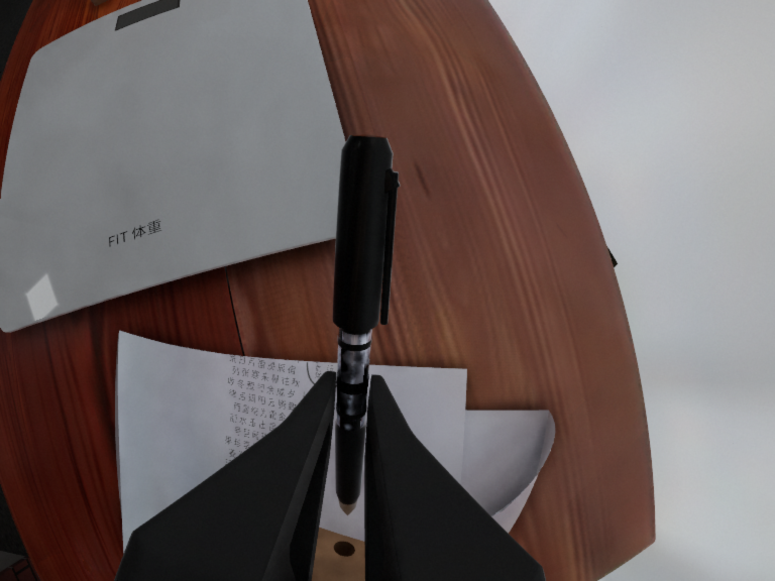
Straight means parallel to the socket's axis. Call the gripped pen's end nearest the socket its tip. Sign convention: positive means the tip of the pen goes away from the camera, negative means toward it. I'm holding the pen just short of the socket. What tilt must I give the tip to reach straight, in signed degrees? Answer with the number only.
-17
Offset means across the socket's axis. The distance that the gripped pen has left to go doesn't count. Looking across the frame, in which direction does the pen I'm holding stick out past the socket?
To the left.
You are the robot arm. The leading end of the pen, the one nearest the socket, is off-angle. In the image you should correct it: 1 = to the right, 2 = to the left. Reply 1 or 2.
2
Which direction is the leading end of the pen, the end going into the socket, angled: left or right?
right
